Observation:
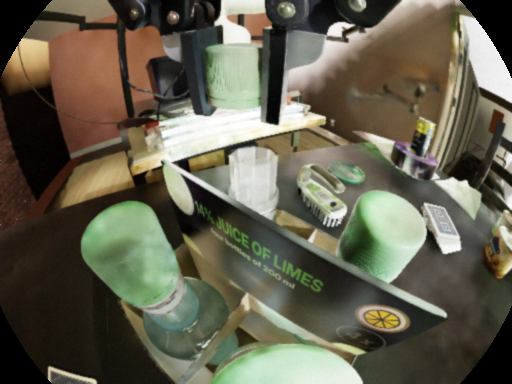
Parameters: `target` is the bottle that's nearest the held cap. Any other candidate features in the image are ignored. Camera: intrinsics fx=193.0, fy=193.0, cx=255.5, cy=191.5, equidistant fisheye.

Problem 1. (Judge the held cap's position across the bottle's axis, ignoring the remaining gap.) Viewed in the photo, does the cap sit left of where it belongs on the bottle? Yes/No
Yes
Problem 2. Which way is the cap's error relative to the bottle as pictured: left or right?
Left
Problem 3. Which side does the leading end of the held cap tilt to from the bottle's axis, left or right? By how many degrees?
left, 1°
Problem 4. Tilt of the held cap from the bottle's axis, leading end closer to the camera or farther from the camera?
farther
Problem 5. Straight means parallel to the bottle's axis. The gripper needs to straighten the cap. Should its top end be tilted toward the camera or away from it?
away
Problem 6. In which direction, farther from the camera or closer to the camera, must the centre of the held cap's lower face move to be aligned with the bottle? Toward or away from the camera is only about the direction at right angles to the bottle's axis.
closer
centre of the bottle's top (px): (253, 155)
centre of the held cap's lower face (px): (238, 98)
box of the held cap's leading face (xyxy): [208, 89, 268, 110]
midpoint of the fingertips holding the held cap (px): (241, 108)
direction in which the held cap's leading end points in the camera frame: [-0.03, 0.66, 0.75]
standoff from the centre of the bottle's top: 23.2 mm
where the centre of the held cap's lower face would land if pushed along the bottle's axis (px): (240, 147)
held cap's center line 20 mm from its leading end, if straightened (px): (237, 51)
